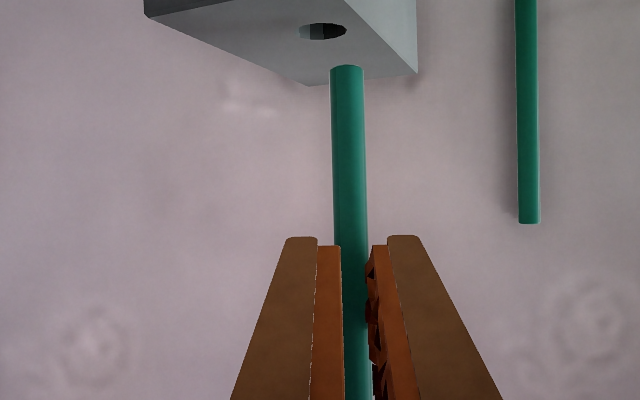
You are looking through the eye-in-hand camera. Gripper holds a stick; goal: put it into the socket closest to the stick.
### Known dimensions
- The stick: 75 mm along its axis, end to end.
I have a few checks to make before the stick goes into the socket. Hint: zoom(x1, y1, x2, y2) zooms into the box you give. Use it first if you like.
zoom(180, 0, 560, 380)
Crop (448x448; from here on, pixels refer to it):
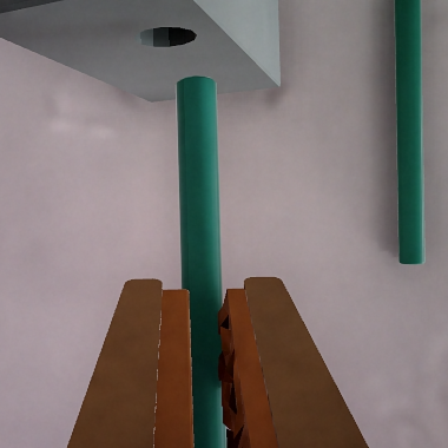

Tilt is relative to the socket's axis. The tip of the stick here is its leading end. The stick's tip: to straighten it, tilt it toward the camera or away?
Toward, by 4°.

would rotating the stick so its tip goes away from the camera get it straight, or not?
no

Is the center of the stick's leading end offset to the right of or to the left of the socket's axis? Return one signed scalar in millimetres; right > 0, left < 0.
4

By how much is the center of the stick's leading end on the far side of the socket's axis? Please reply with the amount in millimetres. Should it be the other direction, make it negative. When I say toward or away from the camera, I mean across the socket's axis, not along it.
-8

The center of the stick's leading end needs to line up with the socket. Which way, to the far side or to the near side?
Far side

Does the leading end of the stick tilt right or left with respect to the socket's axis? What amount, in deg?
0 degrees
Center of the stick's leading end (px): (195, 81)
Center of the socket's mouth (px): (165, 37)
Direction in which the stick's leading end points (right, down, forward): [-0.03, -1.00, 0.03]
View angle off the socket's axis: 73 degrees
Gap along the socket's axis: 8 mm
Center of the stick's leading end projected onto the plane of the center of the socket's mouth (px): (193, 15)
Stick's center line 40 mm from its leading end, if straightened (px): (206, 402)
